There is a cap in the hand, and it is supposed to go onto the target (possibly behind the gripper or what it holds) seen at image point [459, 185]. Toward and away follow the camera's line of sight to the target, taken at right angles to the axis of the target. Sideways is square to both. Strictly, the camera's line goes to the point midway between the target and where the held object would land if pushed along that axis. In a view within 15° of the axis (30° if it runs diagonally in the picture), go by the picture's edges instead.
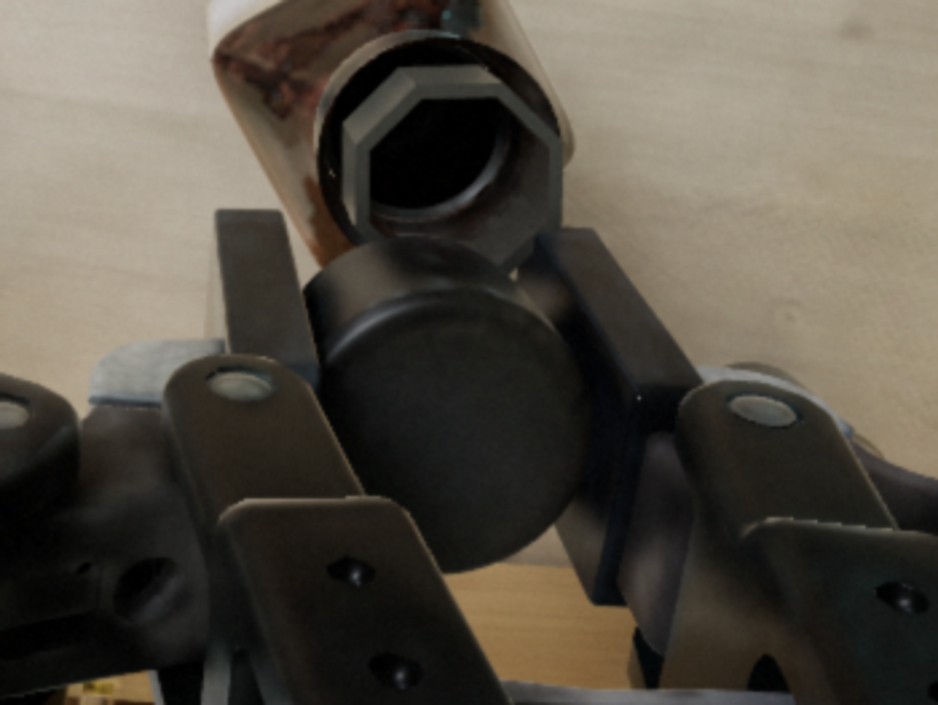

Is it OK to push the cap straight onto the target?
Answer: Not yet. Swing the cap's back end 4° closer to the camera, pivoting on its leading end. Shift the cap 13.5 mm right and 11.7 mm closer to the camera. Then slide it straight on.

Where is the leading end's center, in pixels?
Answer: [407, 364]

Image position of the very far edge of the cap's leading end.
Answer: [471, 470]

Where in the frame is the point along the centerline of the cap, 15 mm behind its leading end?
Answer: [437, 425]

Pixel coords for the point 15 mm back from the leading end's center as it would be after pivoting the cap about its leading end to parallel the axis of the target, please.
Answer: [429, 416]
